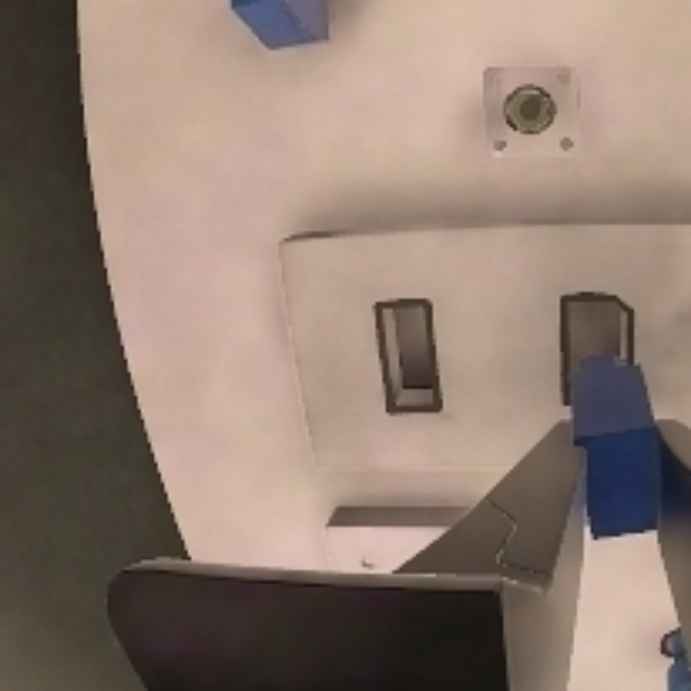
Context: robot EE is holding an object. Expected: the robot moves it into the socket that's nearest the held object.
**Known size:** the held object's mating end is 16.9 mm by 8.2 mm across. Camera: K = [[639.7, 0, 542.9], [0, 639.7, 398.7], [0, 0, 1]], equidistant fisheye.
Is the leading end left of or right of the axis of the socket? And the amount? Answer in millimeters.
0.5 mm right
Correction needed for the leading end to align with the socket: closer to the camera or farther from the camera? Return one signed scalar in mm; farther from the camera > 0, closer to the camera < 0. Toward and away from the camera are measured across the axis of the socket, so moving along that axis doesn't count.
-6.0
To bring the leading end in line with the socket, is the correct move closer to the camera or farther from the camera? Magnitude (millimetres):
6.0 mm closer
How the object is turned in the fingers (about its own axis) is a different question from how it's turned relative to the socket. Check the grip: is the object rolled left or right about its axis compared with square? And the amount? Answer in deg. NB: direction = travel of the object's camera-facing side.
9.0 degrees left
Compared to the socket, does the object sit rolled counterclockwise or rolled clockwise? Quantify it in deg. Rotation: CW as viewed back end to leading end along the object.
8.5 degrees counterclockwise
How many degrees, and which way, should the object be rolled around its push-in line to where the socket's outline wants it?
8.5° clockwise.
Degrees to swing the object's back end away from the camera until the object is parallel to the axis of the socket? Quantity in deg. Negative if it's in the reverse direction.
-8.7
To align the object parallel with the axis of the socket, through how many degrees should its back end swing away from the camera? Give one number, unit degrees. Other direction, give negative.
-8.7
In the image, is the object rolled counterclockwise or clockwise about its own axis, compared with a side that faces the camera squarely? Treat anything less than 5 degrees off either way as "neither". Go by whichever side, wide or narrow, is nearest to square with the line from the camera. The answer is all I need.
neither
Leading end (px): (608, 393)
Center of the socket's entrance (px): (597, 350)
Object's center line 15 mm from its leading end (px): (616, 442)
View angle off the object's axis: 33.1 degrees
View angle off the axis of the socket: 20.4 degrees
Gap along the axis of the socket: 7.2 mm
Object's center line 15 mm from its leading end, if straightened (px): (615, 430)
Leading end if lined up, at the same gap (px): (600, 364)
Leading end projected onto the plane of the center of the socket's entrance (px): (605, 378)
